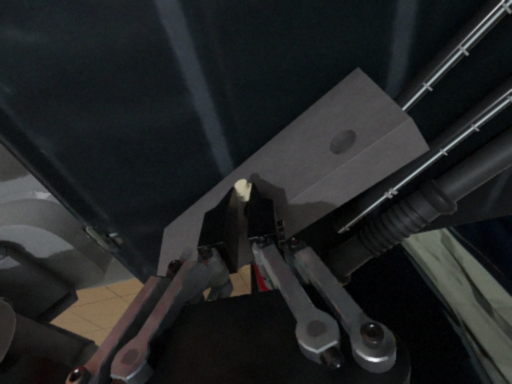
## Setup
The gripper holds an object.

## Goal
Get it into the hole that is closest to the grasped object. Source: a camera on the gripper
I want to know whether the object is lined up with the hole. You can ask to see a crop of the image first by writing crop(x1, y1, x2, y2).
crop(180, 170, 280, 270)
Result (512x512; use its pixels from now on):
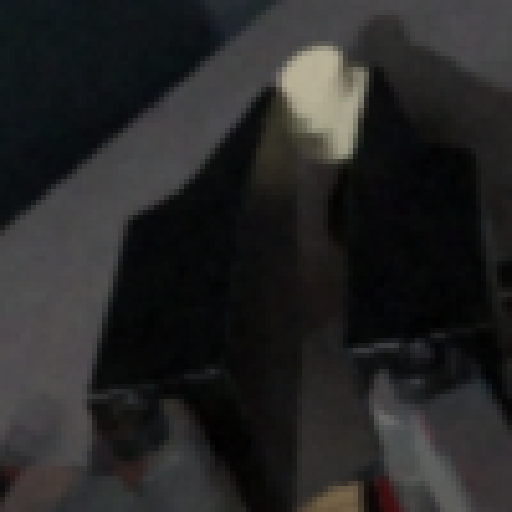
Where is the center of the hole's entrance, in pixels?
(370, 192)
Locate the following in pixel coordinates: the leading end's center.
(342, 129)
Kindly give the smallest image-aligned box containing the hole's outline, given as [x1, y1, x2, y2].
[324, 137, 417, 249]
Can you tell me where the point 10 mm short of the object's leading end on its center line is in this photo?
(310, 70)
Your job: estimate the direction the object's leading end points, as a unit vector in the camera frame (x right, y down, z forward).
[0.36, 0.71, 0.61]
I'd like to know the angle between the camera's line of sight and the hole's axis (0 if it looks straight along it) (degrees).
55°
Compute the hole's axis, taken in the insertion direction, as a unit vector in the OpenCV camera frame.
[0.67, 0.48, 0.56]
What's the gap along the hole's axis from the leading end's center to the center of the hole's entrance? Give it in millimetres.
9.8 mm
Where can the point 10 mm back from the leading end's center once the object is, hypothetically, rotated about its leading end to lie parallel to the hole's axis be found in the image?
(283, 89)
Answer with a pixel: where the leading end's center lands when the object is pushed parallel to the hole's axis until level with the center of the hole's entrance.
(396, 167)
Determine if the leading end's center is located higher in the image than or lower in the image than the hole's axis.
higher
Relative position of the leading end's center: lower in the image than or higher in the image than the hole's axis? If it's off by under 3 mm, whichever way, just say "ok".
higher
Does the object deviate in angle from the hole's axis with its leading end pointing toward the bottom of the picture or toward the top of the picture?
down
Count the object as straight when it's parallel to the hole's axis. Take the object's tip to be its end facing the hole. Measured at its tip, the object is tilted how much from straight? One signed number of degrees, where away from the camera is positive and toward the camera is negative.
+8°
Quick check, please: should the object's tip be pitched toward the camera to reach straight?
Yes
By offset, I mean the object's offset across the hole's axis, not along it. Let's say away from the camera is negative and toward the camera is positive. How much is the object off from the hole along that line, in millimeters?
+1.7 mm
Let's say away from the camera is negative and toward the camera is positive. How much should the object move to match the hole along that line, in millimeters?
-1.7 mm
